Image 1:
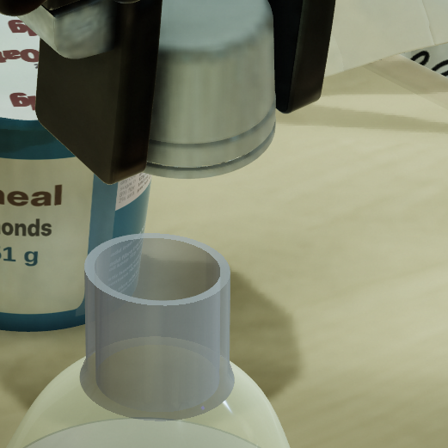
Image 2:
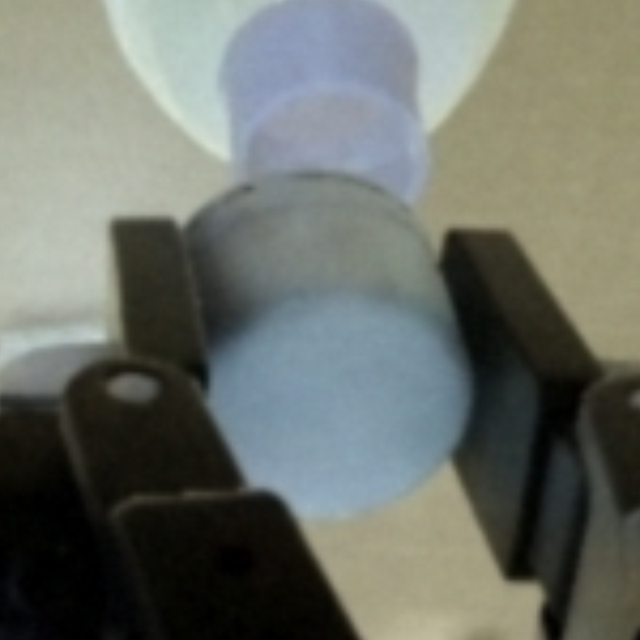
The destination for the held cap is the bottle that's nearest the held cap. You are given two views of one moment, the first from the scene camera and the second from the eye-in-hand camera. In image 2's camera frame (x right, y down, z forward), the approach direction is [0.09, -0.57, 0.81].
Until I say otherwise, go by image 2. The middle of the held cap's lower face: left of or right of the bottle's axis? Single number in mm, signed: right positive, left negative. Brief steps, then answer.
Leading end at (295, 286), bottle at (329, 166)
Gap along the axis ≈ 25.2 mm
Pushed straight on, it lands at (287, 171)
Its miss has a component of 42.4 px left
Scale that way ≈ 7.96 px/mm
Offset = 42.4 / 7.96 = 5.3 mm
=> -5.3

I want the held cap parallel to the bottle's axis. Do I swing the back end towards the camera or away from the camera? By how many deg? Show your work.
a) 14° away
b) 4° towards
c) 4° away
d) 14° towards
If it were straight, the held cap would be seen about 36° from end-on
It's seen about 32° from end-on
Its back end leans 36 - 32 = 4° towards the camera, so its leading end points away from the camera
=> c

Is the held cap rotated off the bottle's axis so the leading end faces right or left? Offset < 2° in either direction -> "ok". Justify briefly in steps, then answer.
Leading end at (295, 286)
20 mm back along its center line: (321, 385)
If it were straight, that would be at (302, 398)
The difference has a component of 20.0 px right
At about 9.82 px/mm, that's 20.0 / 9.82 = 2.0 mm
Its back end leans asin(2.0 / 20) = 6° that way, so its leading end points left
=> Left

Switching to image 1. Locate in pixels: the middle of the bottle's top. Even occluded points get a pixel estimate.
(157, 268)

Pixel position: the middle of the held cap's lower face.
(183, 126)

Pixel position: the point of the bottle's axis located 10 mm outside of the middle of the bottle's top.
(159, 216)

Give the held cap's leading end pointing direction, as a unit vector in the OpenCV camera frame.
[-0.08, 0.80, 0.59]

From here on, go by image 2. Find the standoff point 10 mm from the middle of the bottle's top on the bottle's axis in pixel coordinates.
(334, 209)

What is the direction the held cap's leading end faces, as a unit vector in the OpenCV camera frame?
[0.00, -0.50, 0.87]

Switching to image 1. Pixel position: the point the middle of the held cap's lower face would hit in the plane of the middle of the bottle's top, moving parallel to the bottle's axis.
(177, 256)

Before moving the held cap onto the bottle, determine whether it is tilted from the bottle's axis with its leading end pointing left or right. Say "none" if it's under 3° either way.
none
